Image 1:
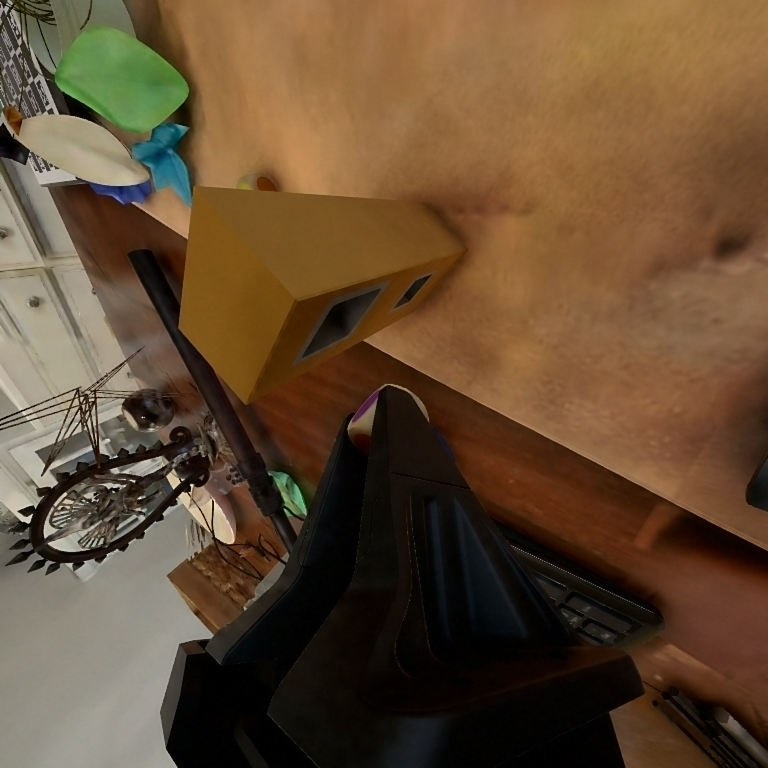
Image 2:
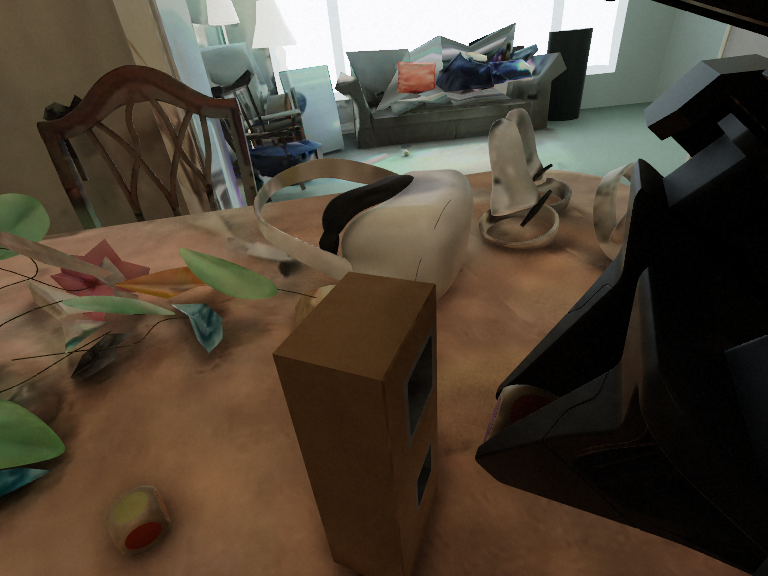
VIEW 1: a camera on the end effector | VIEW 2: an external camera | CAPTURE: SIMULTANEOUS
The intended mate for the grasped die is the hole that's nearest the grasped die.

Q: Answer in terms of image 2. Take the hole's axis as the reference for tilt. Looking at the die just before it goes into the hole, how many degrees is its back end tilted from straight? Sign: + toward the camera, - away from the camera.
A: -7°
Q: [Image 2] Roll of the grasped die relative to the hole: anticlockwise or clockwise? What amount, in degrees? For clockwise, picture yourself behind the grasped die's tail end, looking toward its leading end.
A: anticlockwise, 14 deg
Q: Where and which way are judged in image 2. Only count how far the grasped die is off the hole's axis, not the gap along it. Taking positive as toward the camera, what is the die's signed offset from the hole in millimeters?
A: +13 mm
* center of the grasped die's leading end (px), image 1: (366, 405)
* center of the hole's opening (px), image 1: (342, 322)
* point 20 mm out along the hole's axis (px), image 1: (381, 366)
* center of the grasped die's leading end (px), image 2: (492, 418)
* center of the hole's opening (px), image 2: (421, 384)
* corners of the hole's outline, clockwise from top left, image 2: (431, 333), (432, 385), (410, 438), (407, 383)
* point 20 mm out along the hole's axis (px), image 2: (477, 398)
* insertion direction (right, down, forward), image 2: [-0.92, -0.14, 0.36]
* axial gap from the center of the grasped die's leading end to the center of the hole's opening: 26 mm
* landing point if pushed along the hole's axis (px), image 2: (409, 397)
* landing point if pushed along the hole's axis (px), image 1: (316, 349)
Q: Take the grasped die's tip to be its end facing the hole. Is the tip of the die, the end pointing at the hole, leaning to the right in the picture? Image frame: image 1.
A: No
